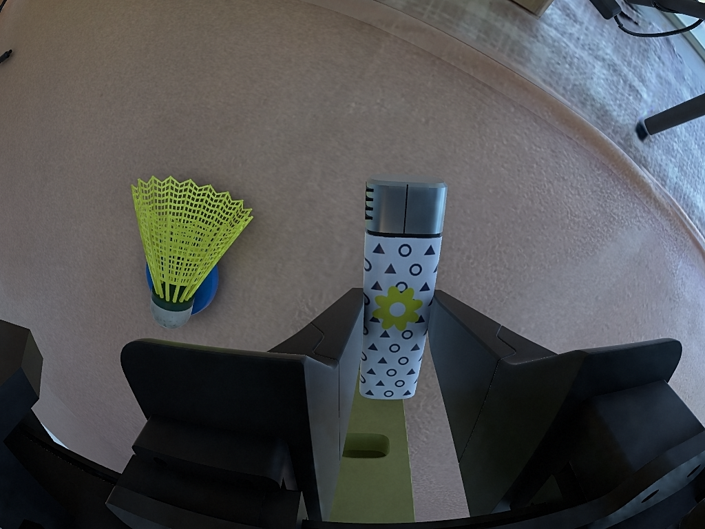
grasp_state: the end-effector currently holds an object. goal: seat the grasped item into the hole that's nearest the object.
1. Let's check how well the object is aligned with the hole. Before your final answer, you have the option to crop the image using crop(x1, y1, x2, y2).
crop(200, 180, 520, 500)
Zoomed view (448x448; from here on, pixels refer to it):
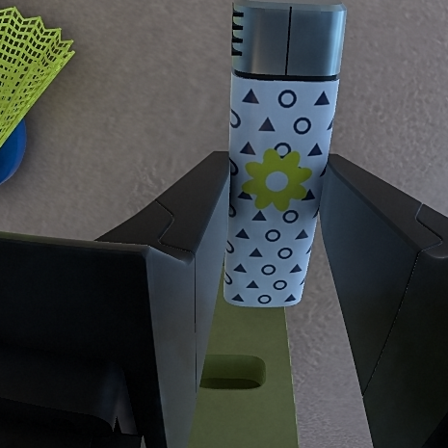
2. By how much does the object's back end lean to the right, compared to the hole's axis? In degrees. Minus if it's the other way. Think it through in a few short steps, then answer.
Leading end at [262, 293]
50 mm back along its center line: [278, 147]
If it were straight, that would be at [276, 147]
The difference has a component of 1.9 px to the right
At about 4.39 px/mm, that's 1.9 / 4.39 = 0.4 mm
Its back end leans asin(0.4 / 50) = 0° that way
So: 0
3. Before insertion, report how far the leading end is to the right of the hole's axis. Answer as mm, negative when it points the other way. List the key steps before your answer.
Leading end at [262, 293], hole at [227, 371]
Gap along the axis ≈ 25.4 mm
Pushed straight in, it lands at [256, 342]
Its miss has a component of 25.6 px to the right
Scale that way ≈ 3.11 px/mm
Offset = 25.6 / 3.11 = 8.2 mm
So: +8.2
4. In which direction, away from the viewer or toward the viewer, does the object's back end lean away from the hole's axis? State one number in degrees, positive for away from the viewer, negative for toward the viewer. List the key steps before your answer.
Leading end at [262, 293]
50 mm back along its center line: [278, 147]
If it were straight, that would be at [276, 147]
The difference has a component of 0.1 px toward the viewer
At about 2.24 px/mm, that's 0.1 / 2.24 = 0.0 mm
Its back end leans asin(0.0 / 50) = 0° that way
So: 0
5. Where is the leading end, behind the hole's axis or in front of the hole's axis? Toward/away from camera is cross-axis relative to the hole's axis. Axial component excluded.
behind
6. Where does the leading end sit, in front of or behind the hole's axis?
behind
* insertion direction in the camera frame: [0.00, 0.89, 0.46]
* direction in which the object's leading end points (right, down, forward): [-0.01, 0.89, 0.46]
